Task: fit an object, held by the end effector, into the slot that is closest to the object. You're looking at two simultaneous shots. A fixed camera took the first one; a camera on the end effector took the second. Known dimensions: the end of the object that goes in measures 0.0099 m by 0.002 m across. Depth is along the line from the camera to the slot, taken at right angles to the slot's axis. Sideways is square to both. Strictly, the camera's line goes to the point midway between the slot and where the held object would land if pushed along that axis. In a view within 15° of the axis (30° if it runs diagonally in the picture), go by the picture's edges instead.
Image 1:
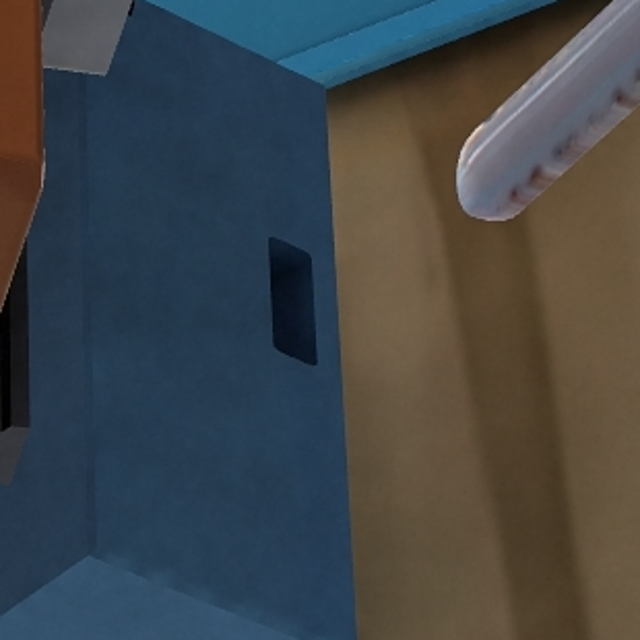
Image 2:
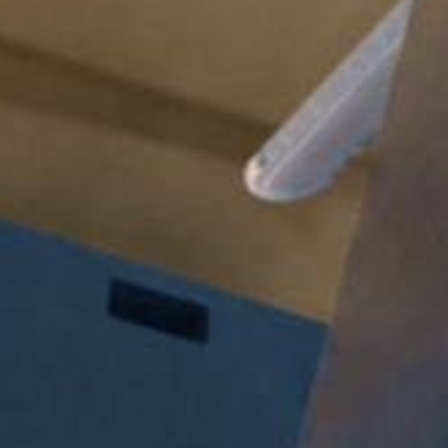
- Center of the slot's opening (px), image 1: (292, 300)
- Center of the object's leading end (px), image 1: (464, 197)
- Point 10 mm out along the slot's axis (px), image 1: (361, 251)
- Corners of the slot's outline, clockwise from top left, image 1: (268, 234), (311, 253), (317, 368), (273, 349)
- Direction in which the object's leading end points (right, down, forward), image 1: [-0.54, 0.52, 0.66]
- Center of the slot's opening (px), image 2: (159, 311)
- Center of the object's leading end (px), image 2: (267, 193)
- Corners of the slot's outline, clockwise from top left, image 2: (111, 276), (209, 307), (207, 345), (106, 315)
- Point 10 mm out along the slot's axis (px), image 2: (203, 264)
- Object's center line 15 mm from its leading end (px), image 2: (335, 123)
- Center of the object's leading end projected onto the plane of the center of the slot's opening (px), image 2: (164, 302)
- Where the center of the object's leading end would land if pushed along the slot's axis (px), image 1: (304, 311)

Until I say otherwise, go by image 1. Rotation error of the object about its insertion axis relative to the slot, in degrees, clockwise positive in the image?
-8

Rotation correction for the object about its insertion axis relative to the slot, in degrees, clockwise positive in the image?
+8

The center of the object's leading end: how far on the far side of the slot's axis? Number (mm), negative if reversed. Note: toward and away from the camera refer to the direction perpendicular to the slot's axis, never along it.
1

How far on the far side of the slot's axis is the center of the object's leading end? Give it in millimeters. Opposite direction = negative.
1

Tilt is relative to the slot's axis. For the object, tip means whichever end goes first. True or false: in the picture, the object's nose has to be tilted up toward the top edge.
True

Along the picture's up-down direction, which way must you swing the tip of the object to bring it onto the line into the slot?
Upward

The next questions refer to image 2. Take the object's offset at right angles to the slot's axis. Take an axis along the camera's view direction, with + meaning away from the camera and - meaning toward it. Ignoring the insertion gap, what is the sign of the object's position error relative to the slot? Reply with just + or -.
+

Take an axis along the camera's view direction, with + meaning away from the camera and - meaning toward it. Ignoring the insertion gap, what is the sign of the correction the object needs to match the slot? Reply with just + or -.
-
